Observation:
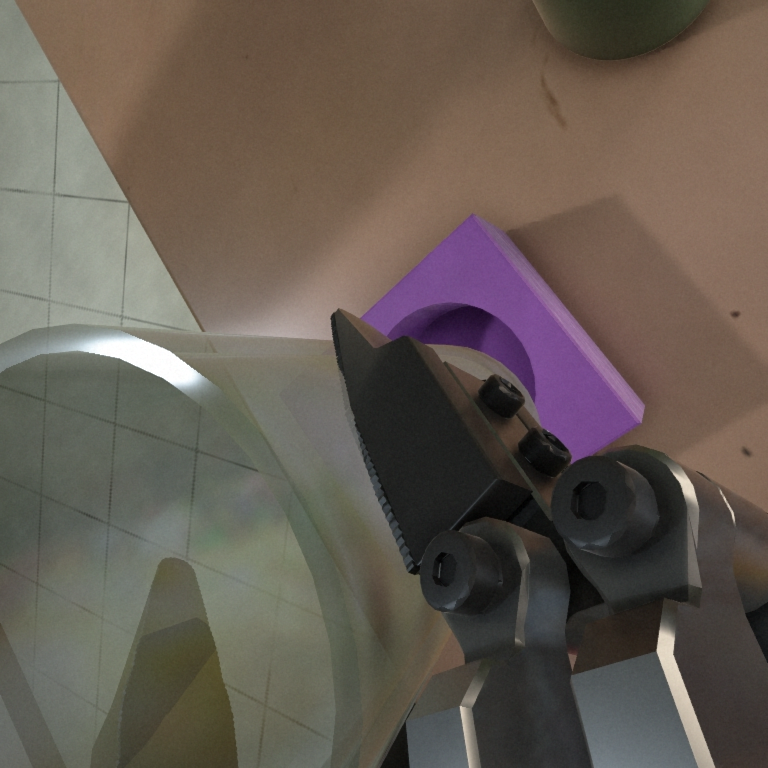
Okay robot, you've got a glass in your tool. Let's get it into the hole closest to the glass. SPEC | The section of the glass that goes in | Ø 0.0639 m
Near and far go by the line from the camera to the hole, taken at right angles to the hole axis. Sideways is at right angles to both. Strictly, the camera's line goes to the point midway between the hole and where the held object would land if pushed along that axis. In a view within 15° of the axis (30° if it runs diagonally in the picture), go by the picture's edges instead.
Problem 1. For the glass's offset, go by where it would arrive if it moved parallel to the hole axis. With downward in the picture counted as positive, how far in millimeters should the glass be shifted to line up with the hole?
-16.2 mm

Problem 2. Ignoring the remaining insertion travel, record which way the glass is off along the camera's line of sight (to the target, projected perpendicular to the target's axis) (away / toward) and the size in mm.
Toward, 5.2 mm

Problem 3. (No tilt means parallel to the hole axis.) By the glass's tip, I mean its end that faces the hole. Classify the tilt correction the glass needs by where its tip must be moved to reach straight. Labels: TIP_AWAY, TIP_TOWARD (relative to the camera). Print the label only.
TIP_TOWARD

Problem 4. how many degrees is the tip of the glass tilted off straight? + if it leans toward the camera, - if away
-1.6°
